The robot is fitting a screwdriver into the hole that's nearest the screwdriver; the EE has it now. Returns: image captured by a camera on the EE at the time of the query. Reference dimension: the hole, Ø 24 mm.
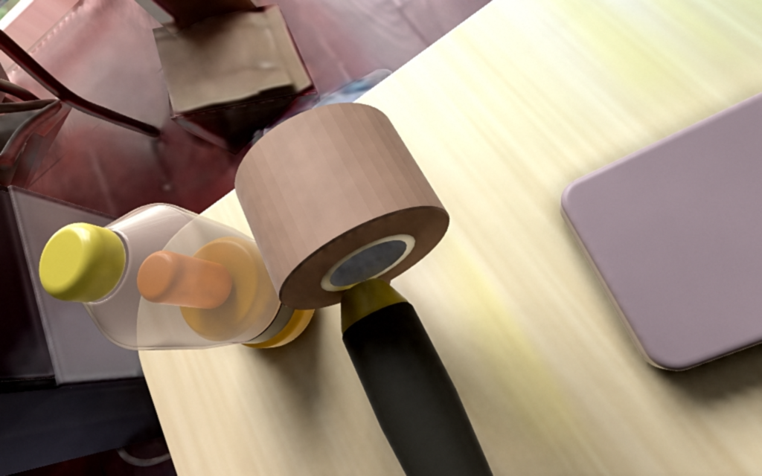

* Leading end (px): (359, 285)
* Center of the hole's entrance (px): (369, 264)
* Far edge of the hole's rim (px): (374, 275)
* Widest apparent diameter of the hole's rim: 85 px
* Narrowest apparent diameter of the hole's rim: 28 px
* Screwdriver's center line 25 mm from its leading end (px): (396, 360)
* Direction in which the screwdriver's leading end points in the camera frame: [-0.43, -0.82, 0.36]
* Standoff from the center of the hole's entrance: 0.6 mm
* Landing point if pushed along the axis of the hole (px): (359, 283)
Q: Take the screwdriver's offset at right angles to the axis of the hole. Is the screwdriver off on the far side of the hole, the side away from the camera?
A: Yes
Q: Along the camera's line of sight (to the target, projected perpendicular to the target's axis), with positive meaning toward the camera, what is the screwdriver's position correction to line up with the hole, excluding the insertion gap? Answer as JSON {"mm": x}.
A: {"mm": 12.3}
